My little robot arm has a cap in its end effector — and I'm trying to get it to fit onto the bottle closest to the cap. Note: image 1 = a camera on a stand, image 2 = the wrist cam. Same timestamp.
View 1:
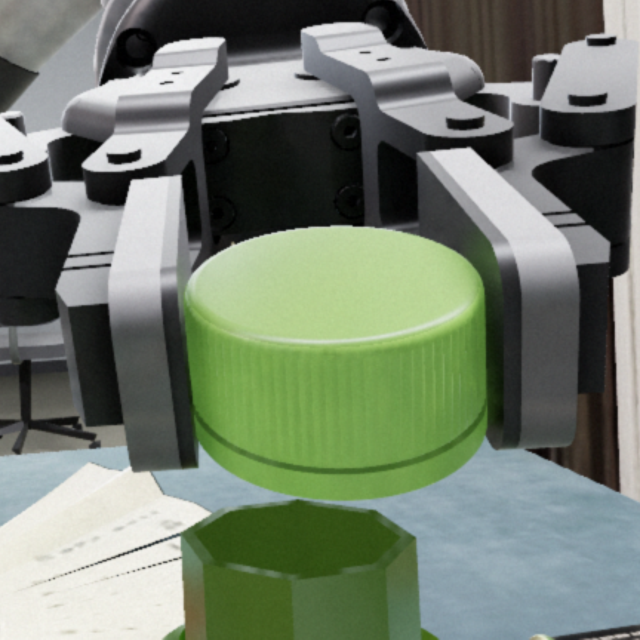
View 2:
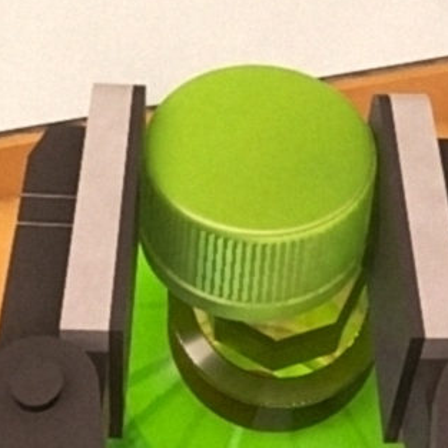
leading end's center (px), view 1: (334, 411)
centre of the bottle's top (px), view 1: (294, 534)
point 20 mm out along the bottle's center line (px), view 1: (285, 348)
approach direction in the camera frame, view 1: [0.05, 1.00, -0.01]
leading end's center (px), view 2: (252, 224)
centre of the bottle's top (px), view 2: (284, 260)
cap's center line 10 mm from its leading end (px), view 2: (257, 173)
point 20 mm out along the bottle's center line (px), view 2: (292, 213)
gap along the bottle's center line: 13.3 mm
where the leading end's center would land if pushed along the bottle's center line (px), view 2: (250, 254)
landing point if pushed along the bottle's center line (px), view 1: (341, 536)

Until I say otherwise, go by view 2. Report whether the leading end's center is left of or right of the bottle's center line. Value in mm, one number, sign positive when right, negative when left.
-4.9

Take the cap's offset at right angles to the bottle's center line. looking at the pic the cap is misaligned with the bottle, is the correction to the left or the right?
to the right

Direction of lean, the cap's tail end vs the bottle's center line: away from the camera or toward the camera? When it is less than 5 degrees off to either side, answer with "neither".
away

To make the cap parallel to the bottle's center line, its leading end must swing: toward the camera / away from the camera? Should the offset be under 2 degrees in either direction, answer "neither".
away
